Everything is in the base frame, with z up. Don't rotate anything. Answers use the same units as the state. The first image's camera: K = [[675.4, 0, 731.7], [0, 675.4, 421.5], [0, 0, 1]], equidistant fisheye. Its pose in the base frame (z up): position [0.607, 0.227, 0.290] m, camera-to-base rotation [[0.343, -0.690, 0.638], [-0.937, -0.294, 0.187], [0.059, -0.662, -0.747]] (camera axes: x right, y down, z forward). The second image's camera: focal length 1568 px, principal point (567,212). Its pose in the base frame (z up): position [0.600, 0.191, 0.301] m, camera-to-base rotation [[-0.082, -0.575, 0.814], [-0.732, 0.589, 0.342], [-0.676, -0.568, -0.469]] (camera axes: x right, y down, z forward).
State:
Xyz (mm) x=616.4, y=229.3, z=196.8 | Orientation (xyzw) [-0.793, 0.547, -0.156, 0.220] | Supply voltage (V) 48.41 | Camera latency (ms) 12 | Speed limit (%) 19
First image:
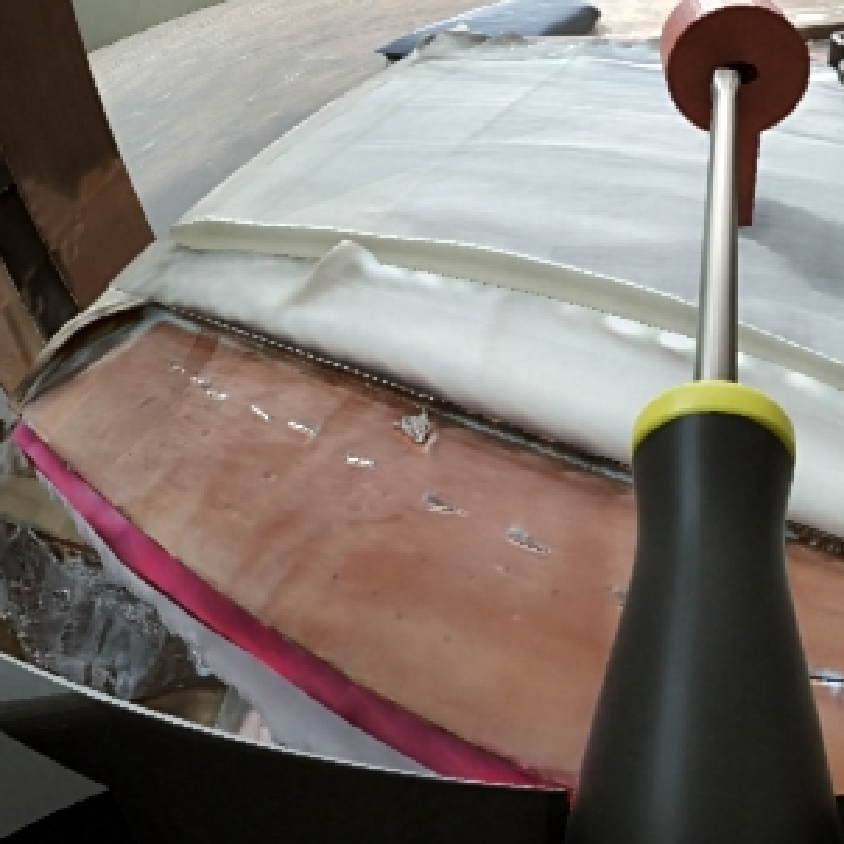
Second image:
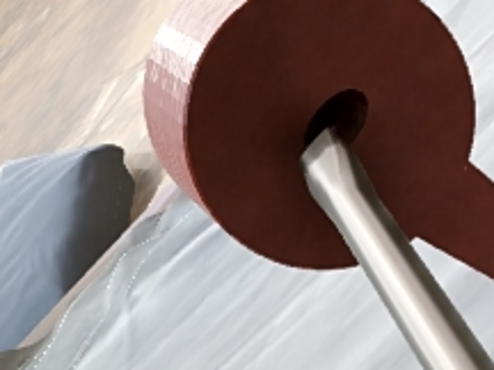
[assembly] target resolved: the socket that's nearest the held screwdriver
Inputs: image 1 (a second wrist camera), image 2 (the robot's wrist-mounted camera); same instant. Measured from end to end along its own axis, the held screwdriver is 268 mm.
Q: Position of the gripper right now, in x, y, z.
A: x=616.4, y=229.3, z=196.8
